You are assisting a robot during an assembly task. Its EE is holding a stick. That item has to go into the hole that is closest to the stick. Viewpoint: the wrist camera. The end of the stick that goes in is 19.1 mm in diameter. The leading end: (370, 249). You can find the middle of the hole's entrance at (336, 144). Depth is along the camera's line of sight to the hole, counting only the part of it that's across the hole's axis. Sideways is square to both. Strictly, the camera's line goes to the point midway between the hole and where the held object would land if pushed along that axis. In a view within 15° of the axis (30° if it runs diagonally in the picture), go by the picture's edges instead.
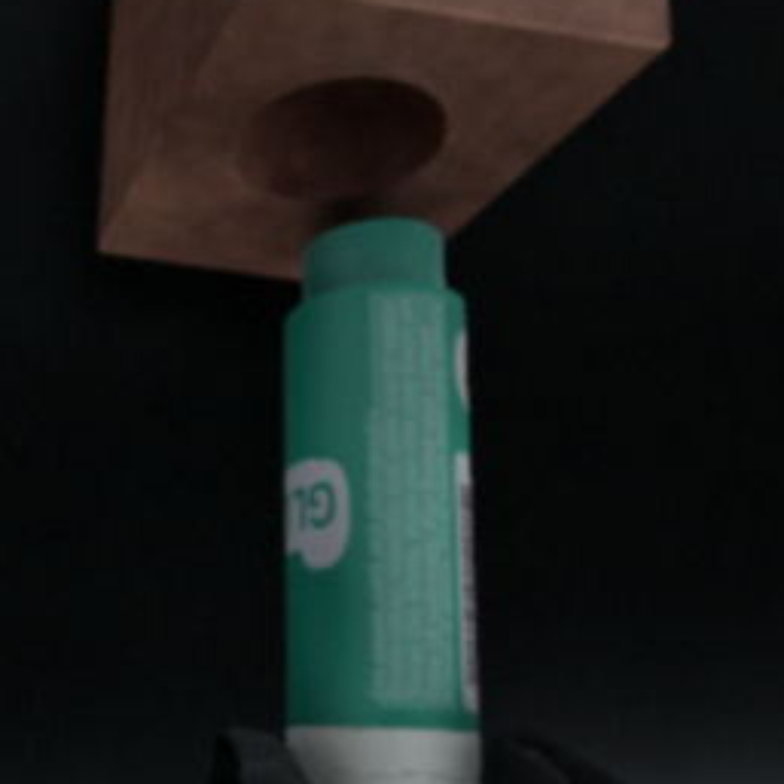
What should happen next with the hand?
Tilt the stick's tail end 4° nearer to the camera, pivoting on its leading end. Shift the stick 3.7 mm to the left and 13.3 mm nearer to the camera. Then slide it straight in.
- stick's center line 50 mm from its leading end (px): (378, 681)
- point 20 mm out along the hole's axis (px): (333, 317)
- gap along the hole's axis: 5.4 mm
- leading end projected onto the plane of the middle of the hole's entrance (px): (371, 207)
